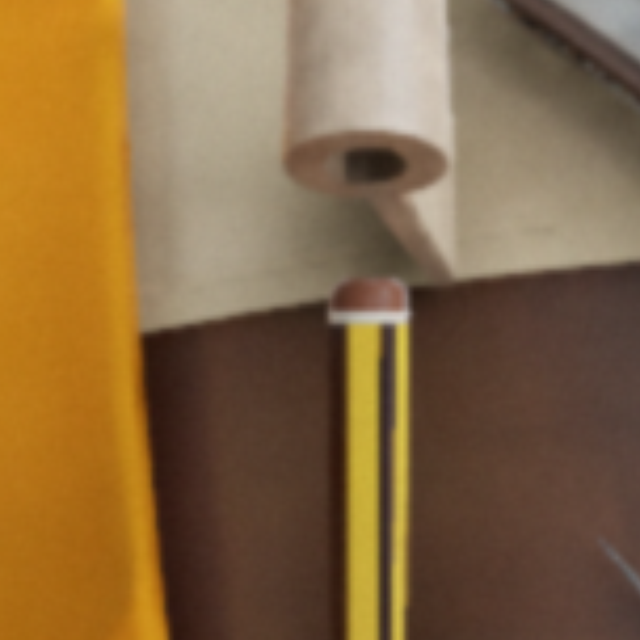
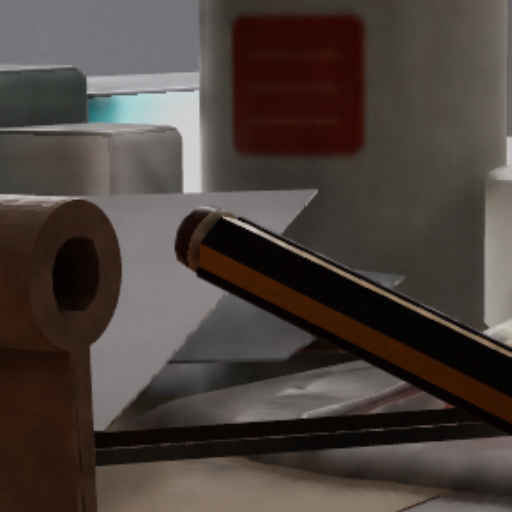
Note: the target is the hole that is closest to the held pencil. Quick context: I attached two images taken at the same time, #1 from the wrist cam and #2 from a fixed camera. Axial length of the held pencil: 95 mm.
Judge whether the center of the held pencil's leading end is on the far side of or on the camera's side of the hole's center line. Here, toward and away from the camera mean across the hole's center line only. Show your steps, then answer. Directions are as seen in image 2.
Image 2: leading end at (189, 231), hole at (76, 275)
Image 1: leading end at (369, 277), hole at (366, 166)
Let g be the gap along the axis, d the offset away from image 2's camera, and s the offset downward in image 2
s ≈ -5.0 mm
In image 2 it looks 10.8 mm out along the axis: 0.79 g + 0.61 d + 0.01 s = 10.8
In image 1 it looks 0.3 mm across the axis (right is positive): 1.0 d + 0.07 s = 0.3
Solving: g = 13.2 mm, d = 0.6 mm
Answer: Far side
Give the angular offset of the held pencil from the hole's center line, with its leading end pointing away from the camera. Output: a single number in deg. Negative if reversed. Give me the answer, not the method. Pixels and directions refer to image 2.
2
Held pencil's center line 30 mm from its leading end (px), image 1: (367, 608)
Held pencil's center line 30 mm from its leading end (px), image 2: (430, 350)
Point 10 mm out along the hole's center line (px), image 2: (156, 280)
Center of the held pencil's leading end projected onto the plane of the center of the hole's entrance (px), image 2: (82, 226)
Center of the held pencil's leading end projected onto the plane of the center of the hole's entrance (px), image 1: (369, 143)
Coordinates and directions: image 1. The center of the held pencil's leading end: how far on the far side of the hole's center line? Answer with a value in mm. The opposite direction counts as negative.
-5.0
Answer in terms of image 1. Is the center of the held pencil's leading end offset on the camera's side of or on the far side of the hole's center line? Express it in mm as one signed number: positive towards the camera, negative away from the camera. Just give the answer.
5.0
